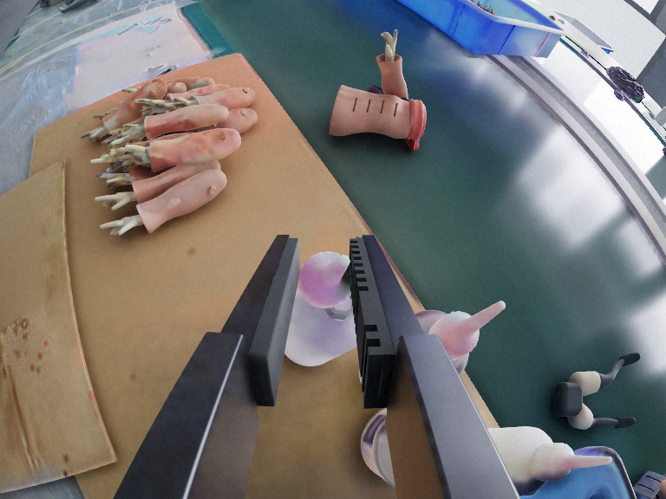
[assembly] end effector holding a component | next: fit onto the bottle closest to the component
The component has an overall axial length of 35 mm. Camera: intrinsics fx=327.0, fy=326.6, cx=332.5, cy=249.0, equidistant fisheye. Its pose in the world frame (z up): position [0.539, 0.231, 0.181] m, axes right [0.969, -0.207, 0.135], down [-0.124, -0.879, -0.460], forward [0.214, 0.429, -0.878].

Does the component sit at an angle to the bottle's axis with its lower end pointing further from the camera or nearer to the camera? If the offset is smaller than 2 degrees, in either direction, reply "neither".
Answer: further
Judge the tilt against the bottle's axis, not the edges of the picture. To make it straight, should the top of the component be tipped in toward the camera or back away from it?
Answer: It should be tipped 13 degrees back away from the camera.
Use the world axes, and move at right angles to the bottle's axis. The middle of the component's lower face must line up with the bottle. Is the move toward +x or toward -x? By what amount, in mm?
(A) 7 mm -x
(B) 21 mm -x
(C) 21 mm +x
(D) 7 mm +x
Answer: D
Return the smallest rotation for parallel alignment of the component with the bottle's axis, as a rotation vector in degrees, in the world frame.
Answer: [-13, 2, 0]
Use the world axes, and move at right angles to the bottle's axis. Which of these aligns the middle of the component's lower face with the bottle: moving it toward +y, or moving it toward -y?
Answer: -y
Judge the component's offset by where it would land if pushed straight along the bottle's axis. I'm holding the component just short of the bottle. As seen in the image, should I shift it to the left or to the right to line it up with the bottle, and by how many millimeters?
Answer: To the right, 8 mm
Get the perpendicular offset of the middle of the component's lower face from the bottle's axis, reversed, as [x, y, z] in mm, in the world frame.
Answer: [6.9, -3.3, 0.0]
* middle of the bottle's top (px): (342,297)
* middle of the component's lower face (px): (323,282)
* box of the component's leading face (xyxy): [297, 257, 348, 308]
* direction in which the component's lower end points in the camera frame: [-0.14, 0.24, 0.96]
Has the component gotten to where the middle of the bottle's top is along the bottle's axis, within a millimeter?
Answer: no
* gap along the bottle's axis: 9 mm
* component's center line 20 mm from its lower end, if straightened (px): (331,254)
